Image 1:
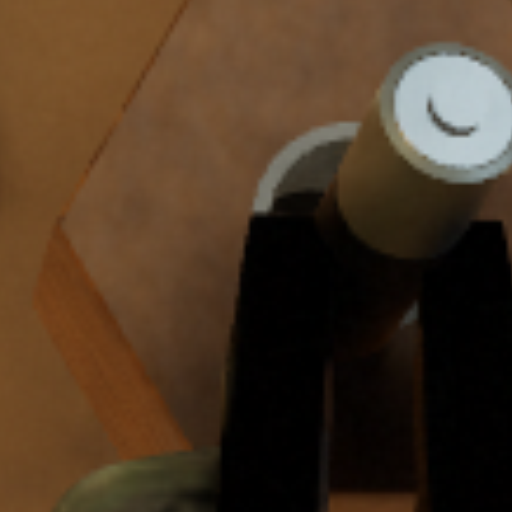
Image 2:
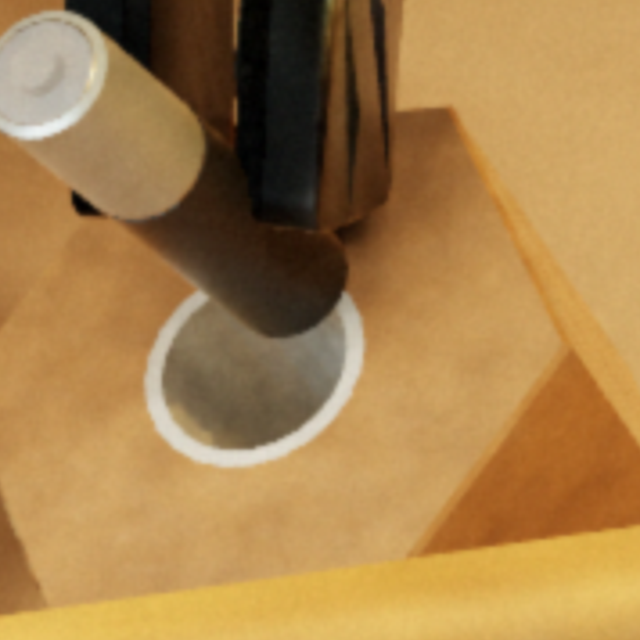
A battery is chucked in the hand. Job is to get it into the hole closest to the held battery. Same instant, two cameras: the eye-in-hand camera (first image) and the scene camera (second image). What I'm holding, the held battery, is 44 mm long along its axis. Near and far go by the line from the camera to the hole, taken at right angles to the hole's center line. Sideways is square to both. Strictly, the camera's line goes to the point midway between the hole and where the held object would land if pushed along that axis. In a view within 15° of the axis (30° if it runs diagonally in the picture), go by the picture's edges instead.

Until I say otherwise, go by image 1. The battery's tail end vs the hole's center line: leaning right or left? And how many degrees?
right, 2°
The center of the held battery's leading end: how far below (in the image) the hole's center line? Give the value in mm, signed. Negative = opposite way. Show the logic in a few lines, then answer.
Leading end at (337, 303), hole at (360, 225)
Gap along the axis ≈ 0.7 mm
Pushed straight in, it lands at (336, 304)
Its miss has a component of 79.5 px down in the image
Scale that way ≈ 11.42 px/mm
Offset = 79.5 / 11.42 = 7.0 mm
So: 7.0
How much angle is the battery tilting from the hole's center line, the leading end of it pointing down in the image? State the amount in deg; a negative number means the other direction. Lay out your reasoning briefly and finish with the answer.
Leading end at (337, 303)
30 mm back along its center line: (415, 178)
If it were straight, that would be at (407, 239)
The difference has a component of 62.3 px up in the image
At about 13.32 px/mm, that's 62.3 / 13.32 = 4.7 mm
Its tail end leans asin(4.7 / 30) = 9° that way, so its leading end points down in the image
So: 9
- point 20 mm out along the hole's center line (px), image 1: (406, 177)
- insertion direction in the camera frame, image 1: [-0.07, 0.24, 0.97]
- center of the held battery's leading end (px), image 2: (290, 281)
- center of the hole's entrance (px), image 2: (253, 363)
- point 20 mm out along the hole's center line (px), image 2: (152, 234)
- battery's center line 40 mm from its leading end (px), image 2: (56, 84)
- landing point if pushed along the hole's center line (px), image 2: (294, 285)
